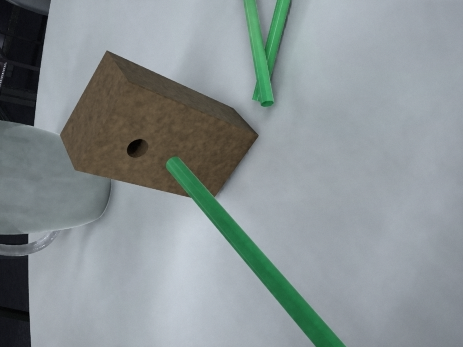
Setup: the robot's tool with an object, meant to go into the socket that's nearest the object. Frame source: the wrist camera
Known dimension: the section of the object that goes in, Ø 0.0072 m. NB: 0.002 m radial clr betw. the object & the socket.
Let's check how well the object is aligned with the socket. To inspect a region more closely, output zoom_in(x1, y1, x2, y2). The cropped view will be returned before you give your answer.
zoom_in(90, 60, 250, 220)
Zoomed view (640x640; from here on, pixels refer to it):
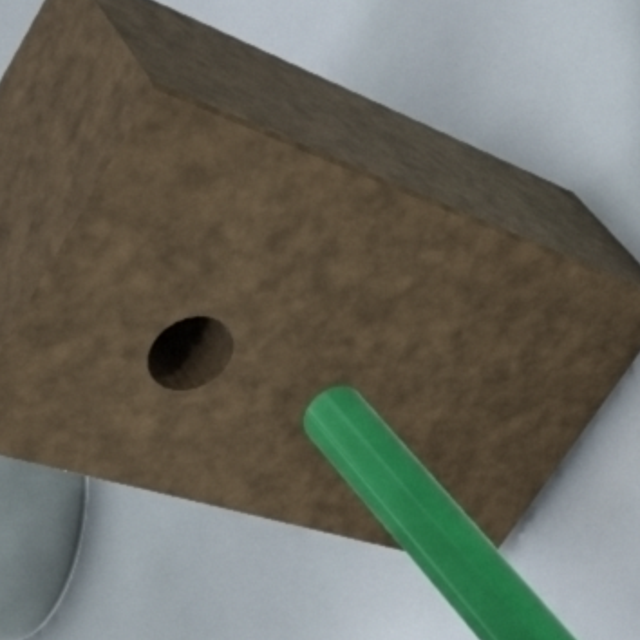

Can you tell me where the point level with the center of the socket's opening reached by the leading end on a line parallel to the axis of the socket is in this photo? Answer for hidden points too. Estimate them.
(227, 256)

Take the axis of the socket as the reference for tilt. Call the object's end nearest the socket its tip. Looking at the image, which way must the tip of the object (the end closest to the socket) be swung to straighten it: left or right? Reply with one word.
right

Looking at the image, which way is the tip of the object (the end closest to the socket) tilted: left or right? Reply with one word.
left

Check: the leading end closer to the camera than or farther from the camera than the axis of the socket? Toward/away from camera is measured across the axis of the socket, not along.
Closer

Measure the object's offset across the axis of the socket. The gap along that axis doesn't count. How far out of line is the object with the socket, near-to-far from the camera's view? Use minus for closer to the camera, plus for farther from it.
-10 mm

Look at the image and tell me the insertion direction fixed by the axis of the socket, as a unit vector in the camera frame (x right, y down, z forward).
[-0.47, -0.60, 0.65]

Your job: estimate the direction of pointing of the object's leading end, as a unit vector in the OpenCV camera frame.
[-0.55, -0.56, 0.62]

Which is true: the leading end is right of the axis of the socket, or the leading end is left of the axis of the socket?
Right

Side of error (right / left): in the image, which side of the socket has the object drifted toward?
Right

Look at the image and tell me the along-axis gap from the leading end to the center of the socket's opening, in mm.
33 mm

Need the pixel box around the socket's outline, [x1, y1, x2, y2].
[147, 316, 233, 390]

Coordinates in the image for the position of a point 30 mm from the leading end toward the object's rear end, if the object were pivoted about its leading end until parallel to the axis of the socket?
(449, 588)

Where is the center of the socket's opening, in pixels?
(191, 353)

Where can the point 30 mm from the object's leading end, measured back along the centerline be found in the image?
(473, 576)
